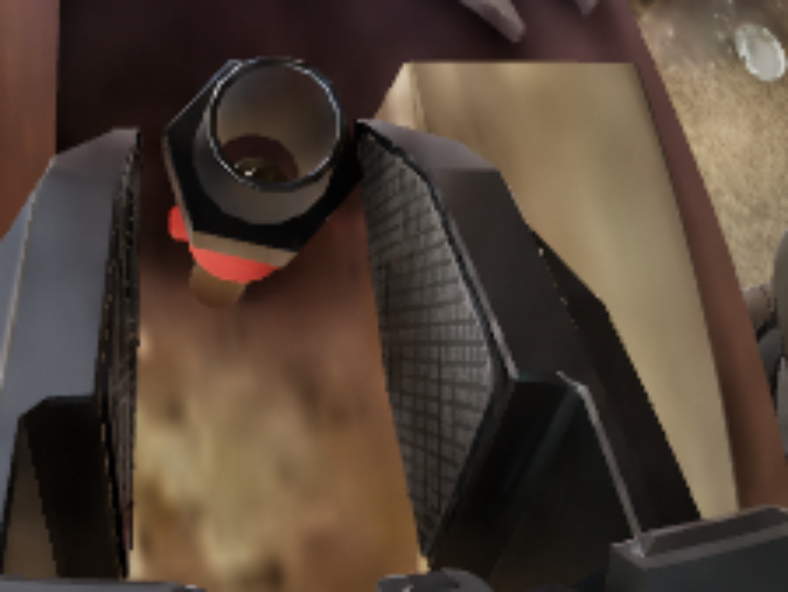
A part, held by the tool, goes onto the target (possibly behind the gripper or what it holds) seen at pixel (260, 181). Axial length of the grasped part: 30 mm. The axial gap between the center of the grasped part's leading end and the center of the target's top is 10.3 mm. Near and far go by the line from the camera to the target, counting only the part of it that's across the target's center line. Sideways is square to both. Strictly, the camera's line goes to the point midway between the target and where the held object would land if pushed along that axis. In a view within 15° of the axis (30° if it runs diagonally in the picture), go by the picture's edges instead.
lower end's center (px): (253, 180)
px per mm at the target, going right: 6.7
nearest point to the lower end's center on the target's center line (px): (272, 151)
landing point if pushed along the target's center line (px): (242, 208)
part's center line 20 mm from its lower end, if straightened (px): (280, 111)
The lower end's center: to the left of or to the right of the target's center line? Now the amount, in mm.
left, 1 mm
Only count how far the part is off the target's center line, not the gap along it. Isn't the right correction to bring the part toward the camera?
No
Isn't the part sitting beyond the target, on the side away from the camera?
No
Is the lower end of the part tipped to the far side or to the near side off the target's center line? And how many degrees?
far side, 13°
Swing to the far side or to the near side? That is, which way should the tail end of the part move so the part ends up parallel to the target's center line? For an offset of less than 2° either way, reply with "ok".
far side
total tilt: 13°
